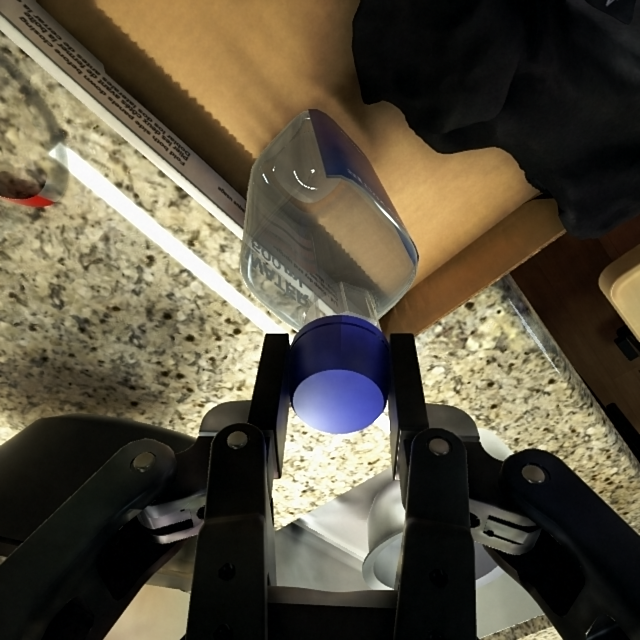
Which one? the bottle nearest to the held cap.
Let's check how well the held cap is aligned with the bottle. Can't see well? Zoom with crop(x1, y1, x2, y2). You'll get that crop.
crop(250, 270, 440, 460)
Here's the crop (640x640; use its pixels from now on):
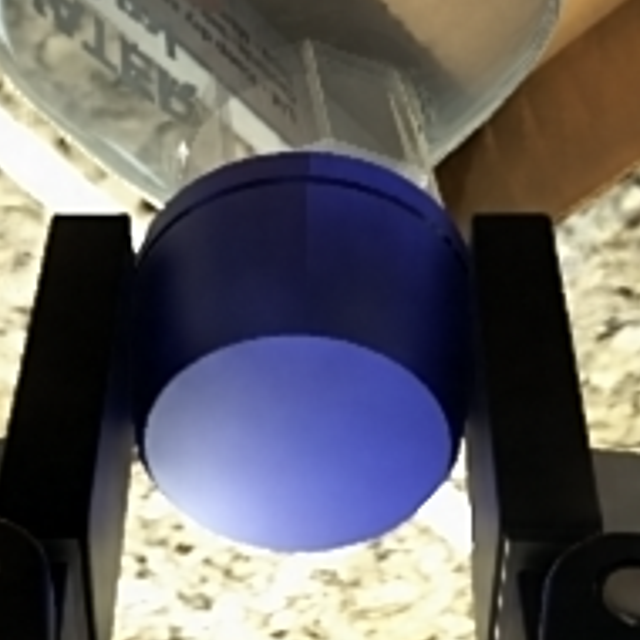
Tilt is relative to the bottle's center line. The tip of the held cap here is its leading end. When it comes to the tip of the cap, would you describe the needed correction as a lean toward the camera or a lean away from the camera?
Toward
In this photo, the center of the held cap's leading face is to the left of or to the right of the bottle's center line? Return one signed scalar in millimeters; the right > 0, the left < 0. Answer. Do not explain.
-2
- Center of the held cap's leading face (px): (301, 283)
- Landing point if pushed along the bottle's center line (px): (296, 254)
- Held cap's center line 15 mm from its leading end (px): (297, 395)
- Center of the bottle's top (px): (319, 251)
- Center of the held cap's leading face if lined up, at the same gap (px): (325, 279)
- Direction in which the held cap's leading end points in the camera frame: [0.06, -0.58, 0.81]
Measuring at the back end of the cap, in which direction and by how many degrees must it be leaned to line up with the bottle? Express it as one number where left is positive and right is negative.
-8°
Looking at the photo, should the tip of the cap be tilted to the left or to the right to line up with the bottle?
To the left.
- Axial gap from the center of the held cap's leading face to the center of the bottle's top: 4 mm
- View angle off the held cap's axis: 39°
